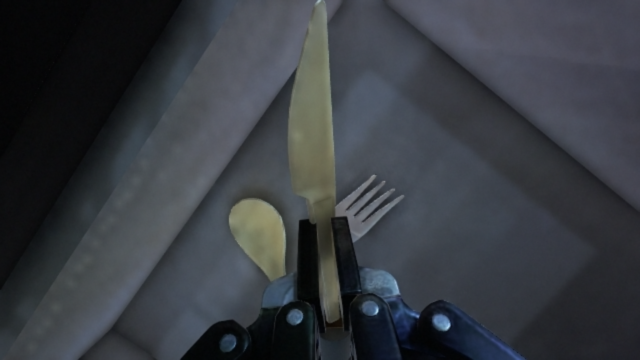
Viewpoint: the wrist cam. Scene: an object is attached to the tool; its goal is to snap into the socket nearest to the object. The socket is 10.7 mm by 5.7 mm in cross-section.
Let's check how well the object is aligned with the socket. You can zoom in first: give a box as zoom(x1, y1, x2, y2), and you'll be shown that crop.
zoom(280, 250, 380, 350)
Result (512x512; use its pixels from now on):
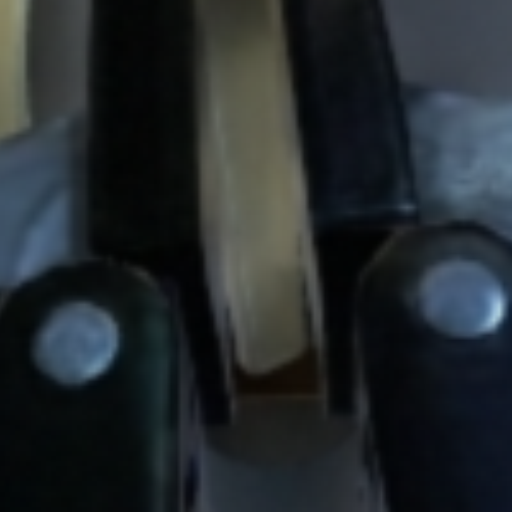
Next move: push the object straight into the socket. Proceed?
Not yet. Twist the object 25.7° clockwise, as seen from its tail end. Then slide it straight in.
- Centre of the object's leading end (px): (272, 358)
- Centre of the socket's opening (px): (271, 370)
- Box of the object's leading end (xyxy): [237, 334, 307, 383]
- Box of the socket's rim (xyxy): [221, 343, 324, 397]
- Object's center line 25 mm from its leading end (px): (259, 217)
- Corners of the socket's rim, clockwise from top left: (221, 346), (321, 343), (324, 394), (221, 397)
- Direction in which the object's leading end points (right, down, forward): [0.07, 0.81, 0.59]
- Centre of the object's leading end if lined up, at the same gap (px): (271, 359)
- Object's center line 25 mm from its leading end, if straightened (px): (264, 213)
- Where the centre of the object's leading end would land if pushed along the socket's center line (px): (273, 369)
